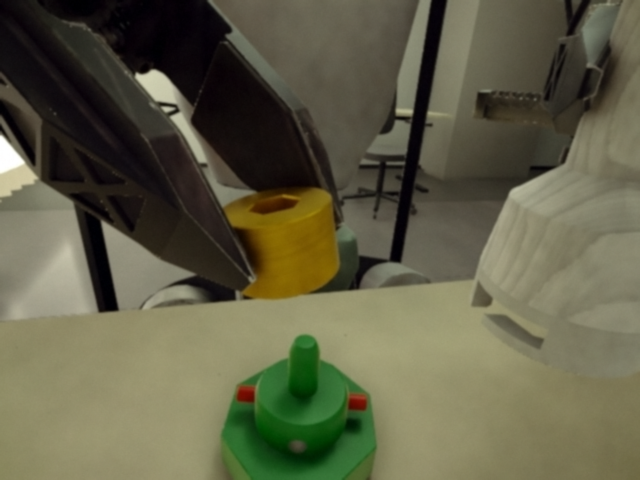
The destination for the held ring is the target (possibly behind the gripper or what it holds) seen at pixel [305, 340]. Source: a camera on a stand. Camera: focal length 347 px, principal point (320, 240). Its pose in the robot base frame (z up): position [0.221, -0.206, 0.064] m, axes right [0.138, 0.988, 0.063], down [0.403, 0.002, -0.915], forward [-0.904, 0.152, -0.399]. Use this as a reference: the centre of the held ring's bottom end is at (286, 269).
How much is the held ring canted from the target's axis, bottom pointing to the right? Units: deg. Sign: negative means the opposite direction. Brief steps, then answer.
Bottom at (286, 269)
10 mm back along its center line: (279, 232)
If it were straight, that would be at (287, 231)
The difference has a component of 8.5 px to the left
At about 4.31 px/mm, that's 8.5 / 4.31 = 2.0 mm
Its rear end leans asin(2.0 / 10) = 12° that way, so its bottom points to the right
Answer: 12

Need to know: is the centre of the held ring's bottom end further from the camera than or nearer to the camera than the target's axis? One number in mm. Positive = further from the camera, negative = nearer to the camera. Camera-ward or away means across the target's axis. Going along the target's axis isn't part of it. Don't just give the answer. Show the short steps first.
Bottom at (286, 269), target at (305, 340)
Gap along the axis ≈ 23.4 mm
Pushed straight on, it lands at (284, 345)
Its miss has a component of 5.2 px nearer to the camera
Scale that way ≈ 2.45 px/mm
Offset = 5.2 / 2.45 = 2.1 mm
Answer: -2.1

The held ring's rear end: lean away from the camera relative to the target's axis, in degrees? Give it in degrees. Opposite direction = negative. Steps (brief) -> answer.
Bottom at (286, 269)
10 mm back along its center line: (279, 232)
If it were straight, that would be at (287, 231)
The difference has a component of 0.2 px nearer to the camera
At about 1.65 px/mm, that's 0.2 / 1.65 = 0.1 mm
Its rear end leans asin(0.1 / 10) = 1° that way, so its bottom points further from the camera
Answer: -1

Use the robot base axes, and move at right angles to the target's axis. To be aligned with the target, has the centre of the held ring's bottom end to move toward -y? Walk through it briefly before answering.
Move to the right ≈ 5.6 mm, along [0.10, 0.99, 0.00]
Move further from the camera ≈ 2.1 mm, along [-0.99, 0.10, 0.00]
y: 5.6 × 0.99 + 2.1 × 0.1 = 5.8 mm
Answer: no

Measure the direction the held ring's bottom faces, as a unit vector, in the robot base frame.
[0.01, 0.20, -0.98]

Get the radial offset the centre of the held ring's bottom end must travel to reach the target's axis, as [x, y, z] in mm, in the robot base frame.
[-1.5, 5.8, 0.0]

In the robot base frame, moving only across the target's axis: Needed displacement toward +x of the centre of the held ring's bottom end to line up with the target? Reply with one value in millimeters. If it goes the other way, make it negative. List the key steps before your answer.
Move to the right ≈ 5.6 mm, along [0.10, 0.99, 0.00]
Move further from the camera ≈ 2.1 mm, along [-0.99, 0.10, 0.00]
x: 5.6 × 0.1 + 2.1 × -0.99 = -1.5 mm
Answer: -1.5

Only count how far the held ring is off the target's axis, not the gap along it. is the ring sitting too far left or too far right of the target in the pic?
too far left

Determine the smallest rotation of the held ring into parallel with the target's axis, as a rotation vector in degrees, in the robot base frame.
[-11, 0, 0]
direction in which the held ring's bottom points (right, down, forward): [0.13, 0.90, 0.41]
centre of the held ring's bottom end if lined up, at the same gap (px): (309, 266)
